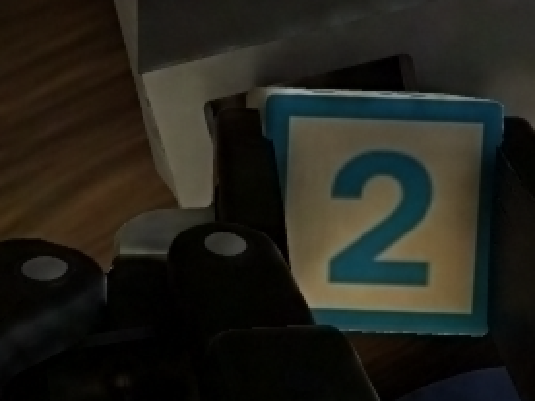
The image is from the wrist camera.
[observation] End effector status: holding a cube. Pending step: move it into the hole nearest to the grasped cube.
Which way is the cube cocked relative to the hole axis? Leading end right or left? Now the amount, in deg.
7° left

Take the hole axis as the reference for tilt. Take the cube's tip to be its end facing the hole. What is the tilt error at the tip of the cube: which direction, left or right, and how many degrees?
Left, 7°

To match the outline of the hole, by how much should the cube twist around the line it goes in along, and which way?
Anticlockwise, 17°.

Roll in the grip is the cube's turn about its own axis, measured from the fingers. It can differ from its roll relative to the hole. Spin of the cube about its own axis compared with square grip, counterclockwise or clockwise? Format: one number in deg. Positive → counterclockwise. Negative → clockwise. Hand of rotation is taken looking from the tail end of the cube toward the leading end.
0

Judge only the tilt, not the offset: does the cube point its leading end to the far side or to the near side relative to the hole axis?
Far side
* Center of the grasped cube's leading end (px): (342, 190)
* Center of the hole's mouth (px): (324, 165)
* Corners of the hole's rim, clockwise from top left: (200, 102), (411, 51), (441, 224), (247, 267)
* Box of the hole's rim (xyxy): [200, 51, 441, 267]
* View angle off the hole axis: 32°
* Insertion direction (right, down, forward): [-0.01, -0.53, 0.85]
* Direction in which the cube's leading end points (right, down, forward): [0.01, -0.10, 1.00]
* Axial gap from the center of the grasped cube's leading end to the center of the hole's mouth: 8.1 mm
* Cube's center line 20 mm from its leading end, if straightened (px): (363, 267)
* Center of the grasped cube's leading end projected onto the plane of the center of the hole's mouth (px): (334, 162)
